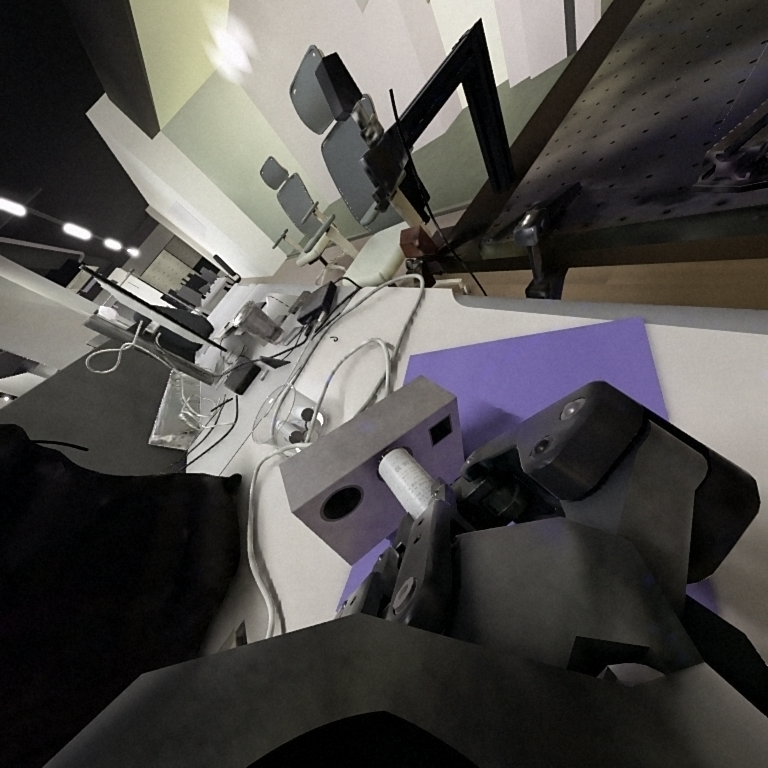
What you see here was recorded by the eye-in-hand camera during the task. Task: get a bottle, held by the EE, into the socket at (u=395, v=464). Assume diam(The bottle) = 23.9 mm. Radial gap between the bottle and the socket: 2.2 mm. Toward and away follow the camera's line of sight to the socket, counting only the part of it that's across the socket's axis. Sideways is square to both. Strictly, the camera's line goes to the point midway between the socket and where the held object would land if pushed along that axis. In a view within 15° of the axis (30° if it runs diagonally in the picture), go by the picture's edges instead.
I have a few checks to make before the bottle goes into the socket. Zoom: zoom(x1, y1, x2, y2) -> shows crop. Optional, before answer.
zoom(340, 410, 460, 530)
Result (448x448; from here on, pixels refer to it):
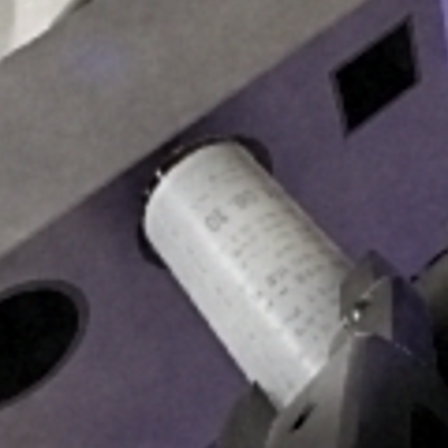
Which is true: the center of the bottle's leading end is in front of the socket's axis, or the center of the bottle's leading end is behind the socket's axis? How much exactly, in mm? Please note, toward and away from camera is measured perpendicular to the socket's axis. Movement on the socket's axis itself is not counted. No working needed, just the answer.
16.3 mm in front
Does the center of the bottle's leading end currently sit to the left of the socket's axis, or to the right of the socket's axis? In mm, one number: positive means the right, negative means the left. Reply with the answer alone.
-0.2
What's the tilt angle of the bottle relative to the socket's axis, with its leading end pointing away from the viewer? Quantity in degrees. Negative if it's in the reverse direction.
+0.3
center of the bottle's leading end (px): (190, 184)
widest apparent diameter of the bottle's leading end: 126 px
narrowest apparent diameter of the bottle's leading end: 76 px
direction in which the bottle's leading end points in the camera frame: [-0.51, -0.40, 0.76]
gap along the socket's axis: 5.5 mm
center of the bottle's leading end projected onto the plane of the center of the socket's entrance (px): (174, 165)
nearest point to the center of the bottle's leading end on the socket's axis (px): (222, 222)
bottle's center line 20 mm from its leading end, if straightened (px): (252, 260)
